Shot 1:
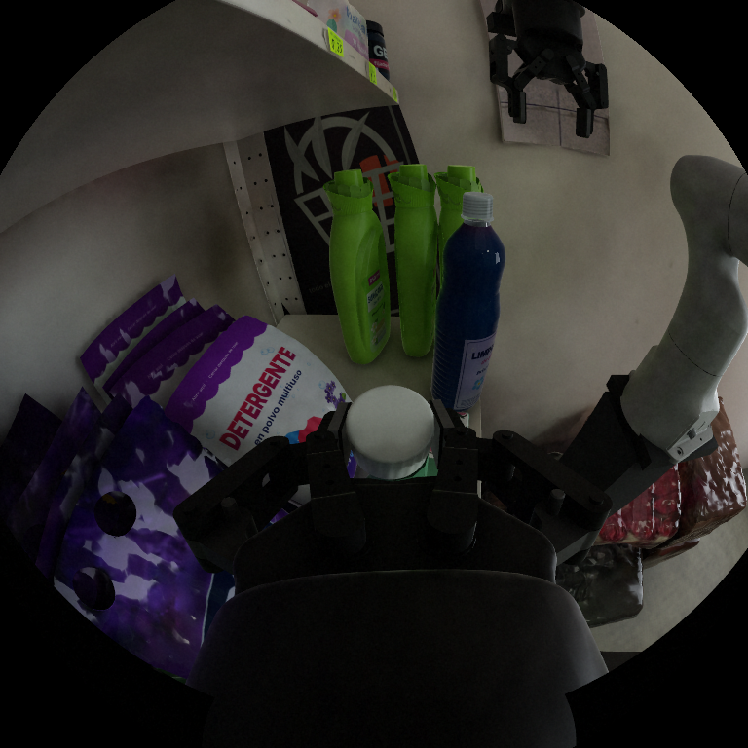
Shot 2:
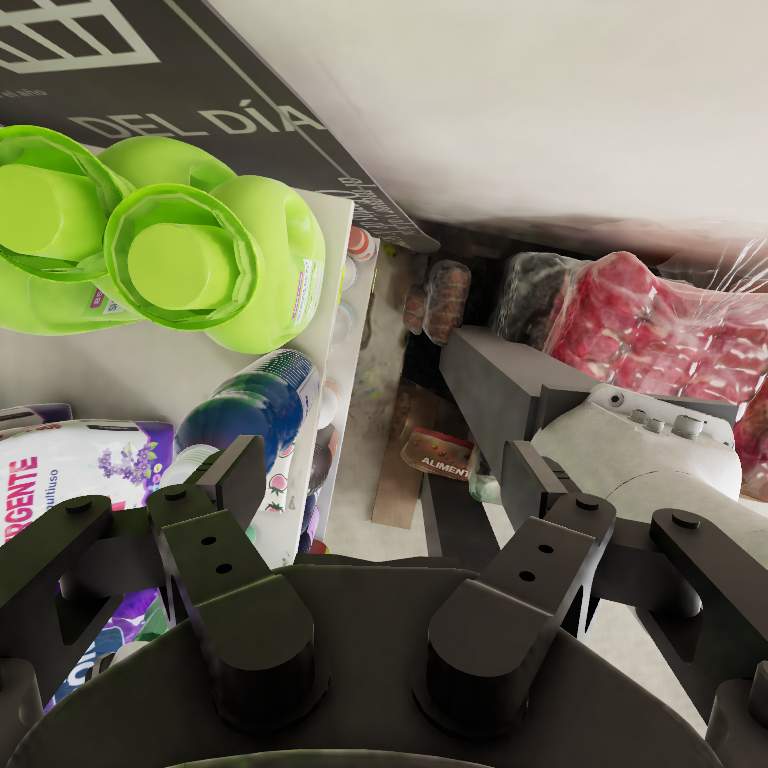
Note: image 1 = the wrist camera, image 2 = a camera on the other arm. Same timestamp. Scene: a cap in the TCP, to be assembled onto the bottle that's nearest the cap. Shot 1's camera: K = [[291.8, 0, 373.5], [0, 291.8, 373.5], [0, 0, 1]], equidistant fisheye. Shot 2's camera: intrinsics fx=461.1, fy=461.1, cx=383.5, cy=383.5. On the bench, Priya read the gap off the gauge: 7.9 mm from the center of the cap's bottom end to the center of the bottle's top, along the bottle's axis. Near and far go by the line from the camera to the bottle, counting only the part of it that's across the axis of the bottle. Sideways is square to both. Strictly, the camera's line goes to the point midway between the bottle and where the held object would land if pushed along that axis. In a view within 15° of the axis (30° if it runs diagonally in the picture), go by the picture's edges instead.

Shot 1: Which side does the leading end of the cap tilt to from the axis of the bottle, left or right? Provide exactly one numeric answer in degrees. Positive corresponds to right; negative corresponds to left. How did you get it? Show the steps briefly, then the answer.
Leading end at (390, 444)
30 mm back along its center line: (390, 423)
If it were straight, that would be at (386, 411)
The difference has a component of 2.9 px right
At about 2.1 px/mm, that's 2.9 / 2.1 = 1.4 mm
Its rear end leans asin(1.4 / 30) = 3° that way, so its leading end points left
Answer: -3
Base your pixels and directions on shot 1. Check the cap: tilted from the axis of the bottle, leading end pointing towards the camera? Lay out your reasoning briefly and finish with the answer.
If it were straight, the cap would be seen about 32° from end-on
It's seen about 19° from end-on
Its rear end leans 32 - 19 = 13° towards the camera, so its leading end points away from the camera
Answer: no
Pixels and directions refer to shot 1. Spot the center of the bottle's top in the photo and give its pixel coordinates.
(396, 451)
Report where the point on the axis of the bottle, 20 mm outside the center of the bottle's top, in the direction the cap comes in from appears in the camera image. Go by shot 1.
(394, 432)
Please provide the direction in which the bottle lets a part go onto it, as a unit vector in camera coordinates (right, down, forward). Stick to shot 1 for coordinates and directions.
[0.10, 0.71, 0.69]
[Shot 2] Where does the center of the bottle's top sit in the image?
(152, 649)
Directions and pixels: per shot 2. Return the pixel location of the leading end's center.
(144, 657)
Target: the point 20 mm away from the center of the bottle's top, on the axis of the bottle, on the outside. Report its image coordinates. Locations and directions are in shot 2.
(140, 669)
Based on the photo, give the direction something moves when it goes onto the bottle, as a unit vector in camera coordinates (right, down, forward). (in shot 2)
[0.02, -0.22, 0.97]
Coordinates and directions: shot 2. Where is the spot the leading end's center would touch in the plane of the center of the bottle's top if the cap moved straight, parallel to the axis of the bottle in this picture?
(149, 649)
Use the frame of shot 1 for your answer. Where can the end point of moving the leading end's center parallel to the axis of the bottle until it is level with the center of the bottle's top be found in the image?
(391, 451)
